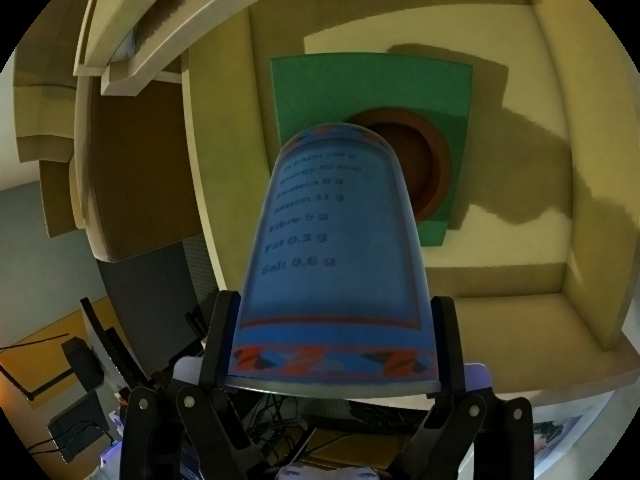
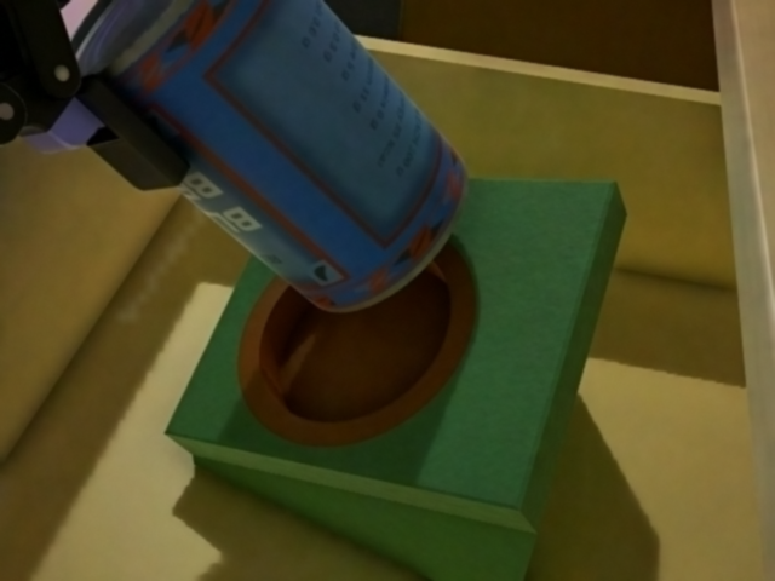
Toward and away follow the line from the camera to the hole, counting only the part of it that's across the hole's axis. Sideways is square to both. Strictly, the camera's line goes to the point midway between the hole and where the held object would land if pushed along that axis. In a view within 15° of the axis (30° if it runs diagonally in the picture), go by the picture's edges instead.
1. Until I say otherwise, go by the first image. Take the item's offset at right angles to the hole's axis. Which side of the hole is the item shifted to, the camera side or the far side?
The camera side, 15.0 mm.
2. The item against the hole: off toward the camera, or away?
toward the camera
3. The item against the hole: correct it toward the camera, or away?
away
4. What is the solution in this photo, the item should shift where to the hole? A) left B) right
B
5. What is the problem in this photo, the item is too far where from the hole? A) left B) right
A
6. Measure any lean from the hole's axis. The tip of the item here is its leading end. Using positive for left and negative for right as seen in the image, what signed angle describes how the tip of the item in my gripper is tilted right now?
-5°
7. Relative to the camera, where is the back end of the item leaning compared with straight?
Away from the camera
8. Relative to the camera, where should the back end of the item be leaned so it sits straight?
Toward the camera
